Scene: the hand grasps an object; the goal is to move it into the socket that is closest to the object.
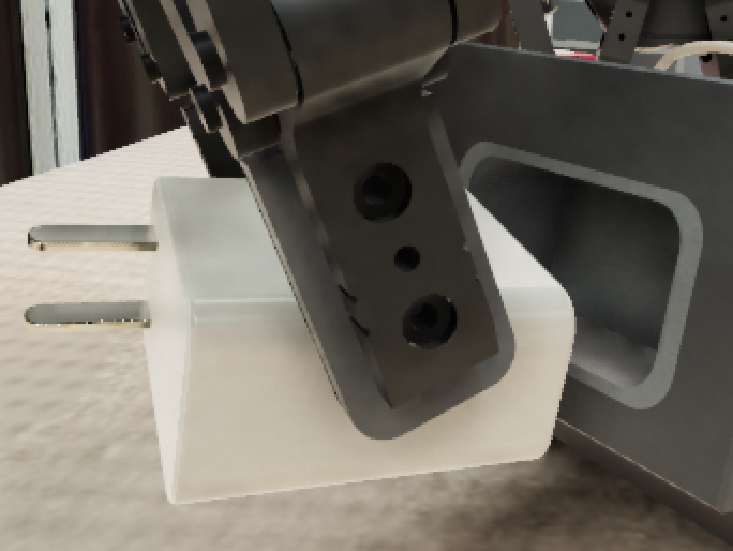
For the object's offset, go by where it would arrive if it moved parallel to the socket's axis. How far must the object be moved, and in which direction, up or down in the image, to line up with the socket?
8 mm up
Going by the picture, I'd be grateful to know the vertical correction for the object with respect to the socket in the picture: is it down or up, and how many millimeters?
Up, 8 mm
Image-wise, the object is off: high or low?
Low
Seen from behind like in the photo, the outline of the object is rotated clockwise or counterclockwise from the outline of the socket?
clockwise
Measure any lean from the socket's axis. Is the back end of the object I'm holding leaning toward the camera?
No.
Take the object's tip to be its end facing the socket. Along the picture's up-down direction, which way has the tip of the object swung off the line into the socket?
Upward
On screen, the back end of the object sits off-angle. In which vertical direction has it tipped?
Down
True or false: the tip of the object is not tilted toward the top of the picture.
False
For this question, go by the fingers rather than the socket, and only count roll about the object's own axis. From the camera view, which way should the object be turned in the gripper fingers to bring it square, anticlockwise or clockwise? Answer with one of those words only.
anticlockwise
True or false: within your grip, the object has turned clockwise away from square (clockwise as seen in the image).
True
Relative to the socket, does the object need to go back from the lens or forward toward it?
Forward toward the lens, 4 mm.
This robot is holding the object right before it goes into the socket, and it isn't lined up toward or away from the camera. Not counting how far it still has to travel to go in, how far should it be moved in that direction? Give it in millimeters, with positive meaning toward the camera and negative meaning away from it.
+4 mm
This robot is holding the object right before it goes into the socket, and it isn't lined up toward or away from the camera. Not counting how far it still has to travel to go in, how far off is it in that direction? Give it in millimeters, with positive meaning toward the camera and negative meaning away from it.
-4 mm
